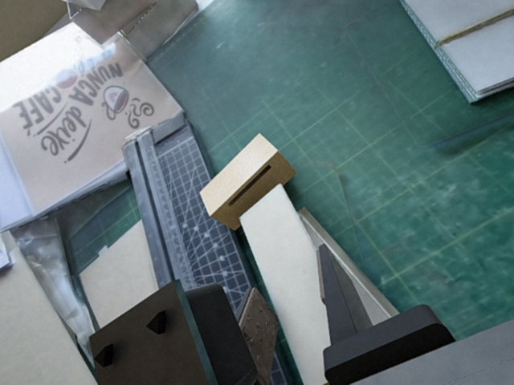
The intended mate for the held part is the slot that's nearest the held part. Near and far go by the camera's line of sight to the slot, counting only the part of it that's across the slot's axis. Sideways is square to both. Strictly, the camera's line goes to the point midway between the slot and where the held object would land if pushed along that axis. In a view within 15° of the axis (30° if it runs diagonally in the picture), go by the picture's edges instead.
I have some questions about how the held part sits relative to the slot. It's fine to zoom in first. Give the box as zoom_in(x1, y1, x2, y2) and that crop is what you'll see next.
zoom_in(140, 65, 460, 385)
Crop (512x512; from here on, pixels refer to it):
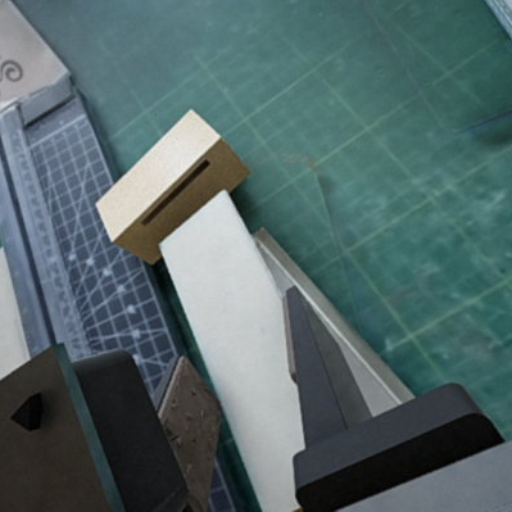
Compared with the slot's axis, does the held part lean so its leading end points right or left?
Right
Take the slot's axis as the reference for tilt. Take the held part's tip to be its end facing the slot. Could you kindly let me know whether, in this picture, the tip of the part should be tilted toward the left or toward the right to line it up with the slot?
The tip should be tilted toward the left.
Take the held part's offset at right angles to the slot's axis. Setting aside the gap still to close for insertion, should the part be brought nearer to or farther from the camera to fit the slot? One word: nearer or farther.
nearer
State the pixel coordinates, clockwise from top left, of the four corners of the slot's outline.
(139, 222), (206, 158), (210, 163), (145, 226)
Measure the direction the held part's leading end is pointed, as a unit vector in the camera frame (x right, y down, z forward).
[-0.35, -0.75, 0.56]
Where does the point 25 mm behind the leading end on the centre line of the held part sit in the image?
(211, 264)
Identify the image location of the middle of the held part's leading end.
(190, 217)
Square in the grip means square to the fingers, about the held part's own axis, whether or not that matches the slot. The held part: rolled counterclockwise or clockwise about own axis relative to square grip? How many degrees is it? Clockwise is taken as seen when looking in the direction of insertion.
Counterclockwise, 11 deg
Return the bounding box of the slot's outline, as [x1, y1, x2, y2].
[139, 158, 210, 226]
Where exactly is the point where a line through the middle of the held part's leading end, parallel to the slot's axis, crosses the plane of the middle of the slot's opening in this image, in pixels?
(176, 198)
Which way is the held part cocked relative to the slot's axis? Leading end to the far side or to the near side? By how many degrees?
Near side, 12 deg
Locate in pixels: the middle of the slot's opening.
(174, 193)
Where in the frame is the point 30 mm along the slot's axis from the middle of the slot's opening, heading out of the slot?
(201, 232)
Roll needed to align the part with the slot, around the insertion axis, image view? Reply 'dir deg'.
cw 12
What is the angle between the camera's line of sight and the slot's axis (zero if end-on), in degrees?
41 deg
